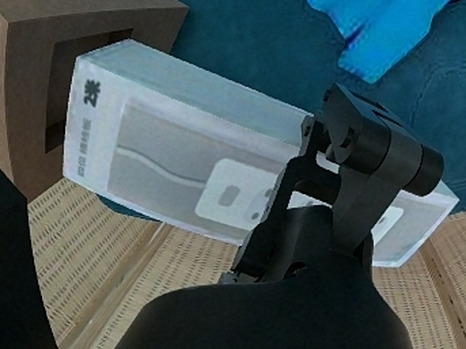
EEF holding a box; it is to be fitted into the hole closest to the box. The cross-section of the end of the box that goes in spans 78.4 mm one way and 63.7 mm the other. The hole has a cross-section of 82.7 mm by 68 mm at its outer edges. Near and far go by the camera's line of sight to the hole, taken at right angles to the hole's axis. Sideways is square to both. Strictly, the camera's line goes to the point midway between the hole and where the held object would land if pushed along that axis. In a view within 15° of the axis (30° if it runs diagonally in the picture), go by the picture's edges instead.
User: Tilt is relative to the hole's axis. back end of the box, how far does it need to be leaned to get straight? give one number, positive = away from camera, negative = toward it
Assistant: -7°
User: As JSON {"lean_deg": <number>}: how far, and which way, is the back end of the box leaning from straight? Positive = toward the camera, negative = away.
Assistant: {"lean_deg": -7}
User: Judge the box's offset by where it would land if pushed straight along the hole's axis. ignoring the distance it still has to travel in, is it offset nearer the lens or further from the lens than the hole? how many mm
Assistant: nearer the lens, 3.7 mm
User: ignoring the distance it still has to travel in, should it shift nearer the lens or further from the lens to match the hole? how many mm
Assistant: further from the lens, 3.7 mm
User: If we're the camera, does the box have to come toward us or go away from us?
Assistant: away from us
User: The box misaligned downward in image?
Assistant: Yes
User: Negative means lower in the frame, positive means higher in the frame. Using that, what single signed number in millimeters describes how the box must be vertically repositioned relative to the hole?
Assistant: +3.8 mm
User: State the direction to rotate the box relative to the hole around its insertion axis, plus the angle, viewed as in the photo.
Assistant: counterclockwise, 6°
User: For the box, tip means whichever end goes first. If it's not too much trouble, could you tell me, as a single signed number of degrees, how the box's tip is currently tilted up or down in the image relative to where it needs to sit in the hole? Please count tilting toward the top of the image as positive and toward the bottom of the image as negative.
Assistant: -13°
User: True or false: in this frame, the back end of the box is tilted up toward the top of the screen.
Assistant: True
